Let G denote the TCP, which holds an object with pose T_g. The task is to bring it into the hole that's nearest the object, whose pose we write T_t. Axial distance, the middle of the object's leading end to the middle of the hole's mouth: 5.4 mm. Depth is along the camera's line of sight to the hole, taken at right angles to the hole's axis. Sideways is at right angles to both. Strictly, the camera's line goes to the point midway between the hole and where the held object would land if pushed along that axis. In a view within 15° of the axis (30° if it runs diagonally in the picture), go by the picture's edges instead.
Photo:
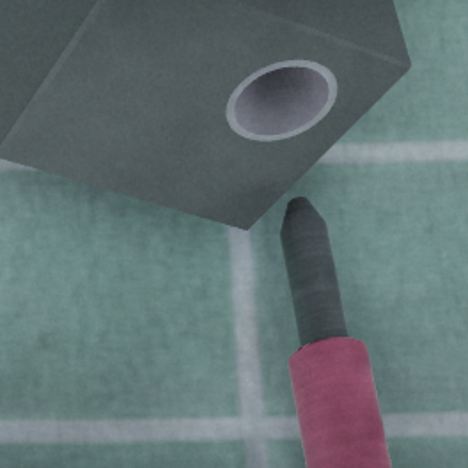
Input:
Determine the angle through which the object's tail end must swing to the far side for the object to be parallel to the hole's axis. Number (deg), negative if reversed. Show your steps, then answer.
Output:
Leading end at (297, 200)
30 mm back along its center line: (344, 446)
If it were straight, that would be at (345, 429)
The difference has a component of 17.4 px to the far side
At about 4.72 px/mm, that's 17.4 / 4.72 = 3.7 mm
Its tail end leans asin(3.7 / 30) = 7° that way, so its leading end points to the near side
So: -7
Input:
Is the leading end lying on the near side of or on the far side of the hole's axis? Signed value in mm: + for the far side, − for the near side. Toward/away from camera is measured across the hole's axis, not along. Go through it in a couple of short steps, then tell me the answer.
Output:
Leading end at (297, 200), hole at (281, 102)
Gap along the axis ≈ 5.4 mm
Pushed straight in, it lands at (289, 164)
Its miss has a component of 61.9 px to the far side
Scale that way ≈ 6.2 px/mm
Offset = 61.9 / 6.2 = 10.0 mm
So: 10.0
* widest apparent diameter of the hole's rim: 99 px
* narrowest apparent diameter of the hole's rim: 63 px
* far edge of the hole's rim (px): (287, 132)
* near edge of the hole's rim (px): (274, 69)
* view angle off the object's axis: 58 degrees
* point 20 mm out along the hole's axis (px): (312, 248)
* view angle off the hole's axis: 47 degrees
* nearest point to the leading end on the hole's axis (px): (289, 139)
